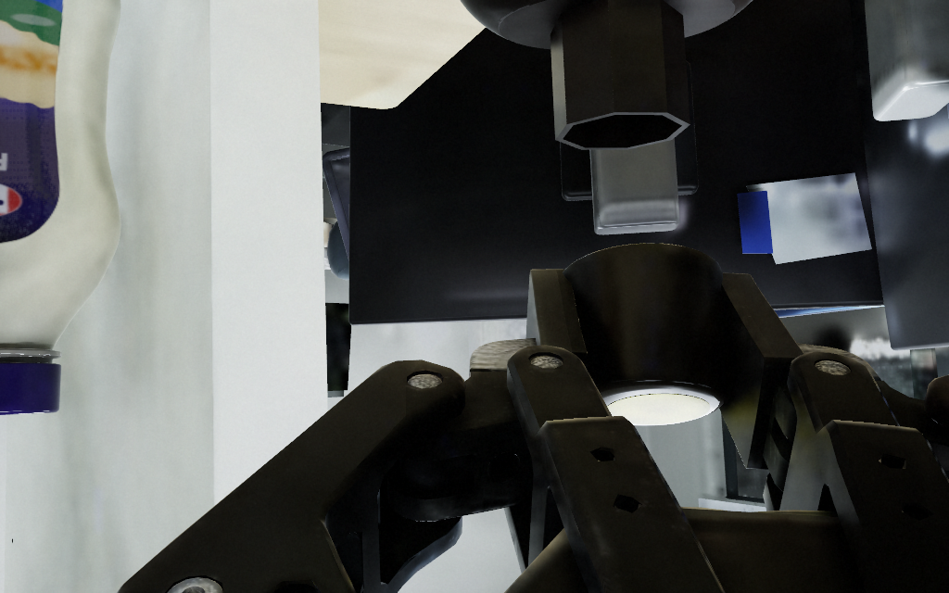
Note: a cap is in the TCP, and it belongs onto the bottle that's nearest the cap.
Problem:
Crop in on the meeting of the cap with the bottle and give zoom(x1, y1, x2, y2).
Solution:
zoom(430, 0, 880, 450)
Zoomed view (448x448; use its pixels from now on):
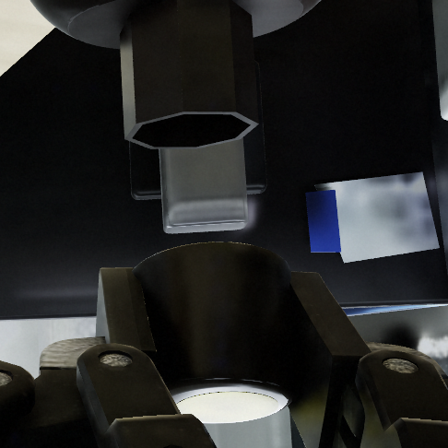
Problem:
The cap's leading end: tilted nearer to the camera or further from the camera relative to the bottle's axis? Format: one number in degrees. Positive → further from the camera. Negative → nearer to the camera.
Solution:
19
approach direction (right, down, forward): [-0.04, -0.99, 0.11]
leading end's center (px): (208, 278)
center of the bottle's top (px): (190, 131)
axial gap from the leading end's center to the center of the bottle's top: 29.2 mm
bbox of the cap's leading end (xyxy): [128, 241, 290, 310]
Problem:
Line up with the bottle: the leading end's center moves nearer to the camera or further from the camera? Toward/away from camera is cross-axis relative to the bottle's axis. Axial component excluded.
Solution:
nearer
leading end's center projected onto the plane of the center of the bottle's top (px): (199, 136)
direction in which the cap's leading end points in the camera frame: [0.02, -0.91, 0.42]
